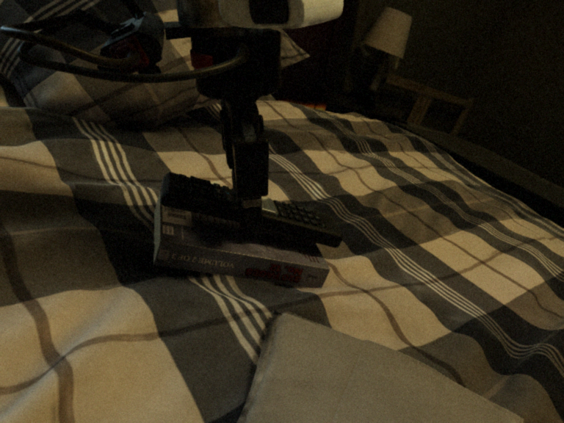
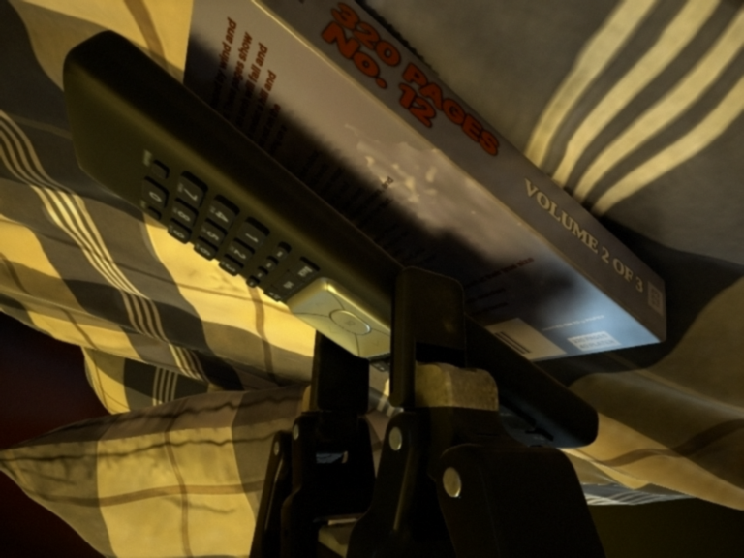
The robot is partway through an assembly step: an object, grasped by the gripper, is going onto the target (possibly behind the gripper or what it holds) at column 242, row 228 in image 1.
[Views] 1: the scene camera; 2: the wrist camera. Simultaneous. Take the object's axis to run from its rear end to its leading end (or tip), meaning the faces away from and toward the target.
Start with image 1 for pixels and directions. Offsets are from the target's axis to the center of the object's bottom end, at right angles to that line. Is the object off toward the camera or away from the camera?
toward the camera

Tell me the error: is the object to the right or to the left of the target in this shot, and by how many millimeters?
To the right, 6 millimeters

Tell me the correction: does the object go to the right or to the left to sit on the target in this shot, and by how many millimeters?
To the left, 6 millimeters

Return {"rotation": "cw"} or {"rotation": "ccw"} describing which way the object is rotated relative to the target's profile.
{"rotation": "cw"}

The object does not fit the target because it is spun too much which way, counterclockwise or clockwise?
clockwise

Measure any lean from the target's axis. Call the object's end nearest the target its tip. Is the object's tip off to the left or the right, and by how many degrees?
The left, 2°
